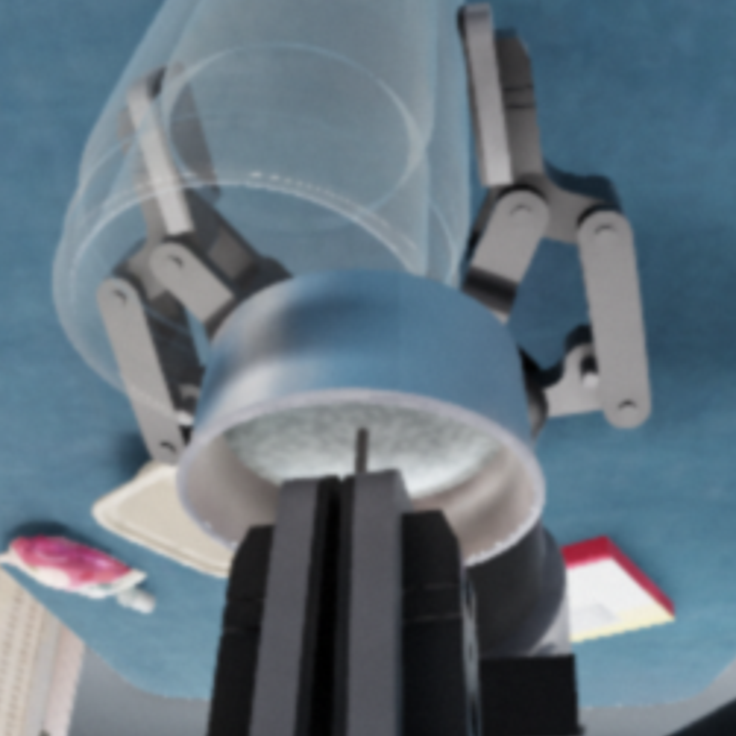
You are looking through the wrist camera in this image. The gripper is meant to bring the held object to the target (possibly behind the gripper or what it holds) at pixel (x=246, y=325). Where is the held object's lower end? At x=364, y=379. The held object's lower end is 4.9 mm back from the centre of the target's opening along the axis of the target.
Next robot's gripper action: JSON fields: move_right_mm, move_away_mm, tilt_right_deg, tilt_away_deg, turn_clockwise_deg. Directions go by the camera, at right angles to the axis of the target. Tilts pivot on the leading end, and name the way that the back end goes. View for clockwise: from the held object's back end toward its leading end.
{"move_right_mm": -18.9, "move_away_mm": -3.2, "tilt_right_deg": -2, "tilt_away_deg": 1, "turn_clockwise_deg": 0}
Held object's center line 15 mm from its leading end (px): x=361, y=463
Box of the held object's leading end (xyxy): [209, 267, 520, 462]
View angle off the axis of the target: 50°
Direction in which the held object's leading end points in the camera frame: [-0.01, -0.86, 0.52]
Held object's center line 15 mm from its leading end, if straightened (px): x=358, y=464
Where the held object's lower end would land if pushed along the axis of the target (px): x=366, y=354
